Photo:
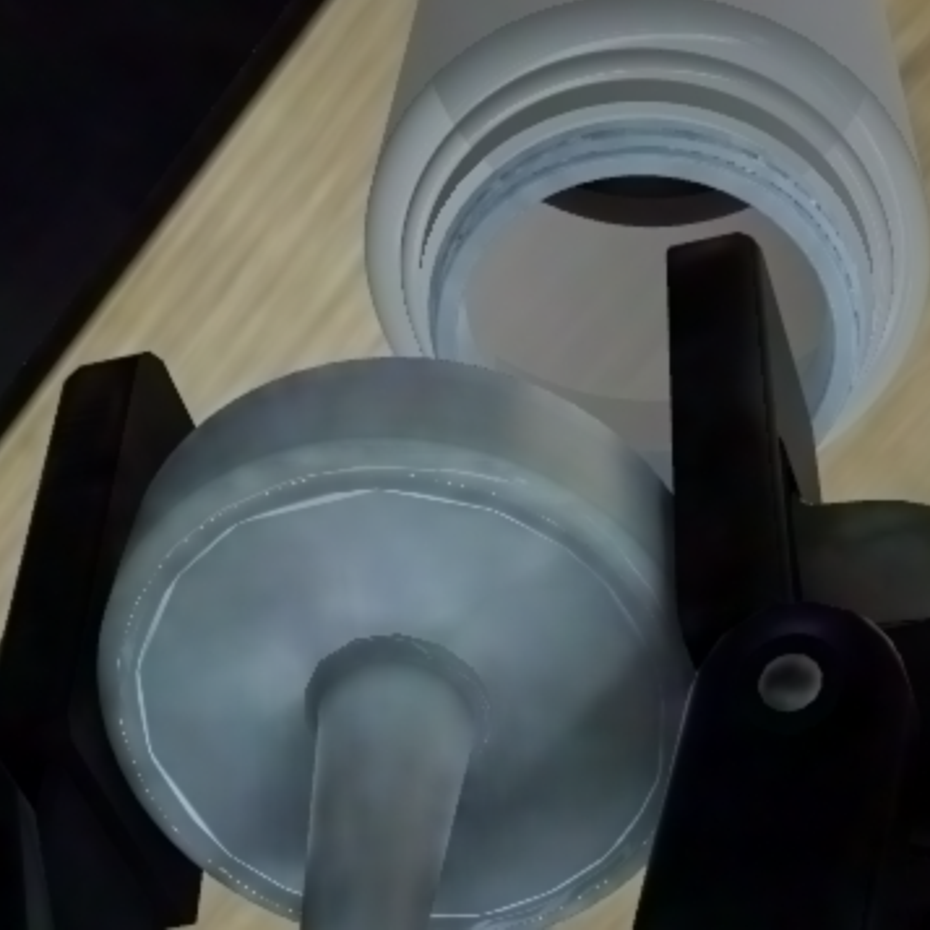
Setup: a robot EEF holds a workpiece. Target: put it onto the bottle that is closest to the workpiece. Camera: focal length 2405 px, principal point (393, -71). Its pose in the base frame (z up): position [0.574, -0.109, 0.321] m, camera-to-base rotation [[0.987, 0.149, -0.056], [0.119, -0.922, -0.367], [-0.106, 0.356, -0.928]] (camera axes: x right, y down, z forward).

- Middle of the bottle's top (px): (643, 344)
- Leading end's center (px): (415, 609)
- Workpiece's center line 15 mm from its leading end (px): (390, 759)
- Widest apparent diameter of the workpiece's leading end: 591 px
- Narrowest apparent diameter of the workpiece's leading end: 482 px
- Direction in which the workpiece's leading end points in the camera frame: [0.11, -0.36, 0.93]
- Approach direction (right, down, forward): [0.11, -0.36, 0.93]
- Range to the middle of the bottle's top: 19.7 cm
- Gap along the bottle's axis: 34.4 mm
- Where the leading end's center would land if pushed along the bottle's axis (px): (457, 346)
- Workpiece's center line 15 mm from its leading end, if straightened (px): (392, 758)
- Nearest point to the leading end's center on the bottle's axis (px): (638, 609)
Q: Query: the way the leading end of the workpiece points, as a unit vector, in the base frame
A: [0.01, 0.01, -1.00]
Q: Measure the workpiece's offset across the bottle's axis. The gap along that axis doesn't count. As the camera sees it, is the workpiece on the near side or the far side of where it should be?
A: the far side
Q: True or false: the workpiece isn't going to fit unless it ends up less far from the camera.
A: True
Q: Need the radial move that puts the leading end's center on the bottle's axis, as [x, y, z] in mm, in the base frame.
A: [14.8, 2.9, 0.0]
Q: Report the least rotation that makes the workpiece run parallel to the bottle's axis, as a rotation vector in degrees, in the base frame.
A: [0, 0, 0]
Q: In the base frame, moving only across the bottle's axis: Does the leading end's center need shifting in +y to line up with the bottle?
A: Yes
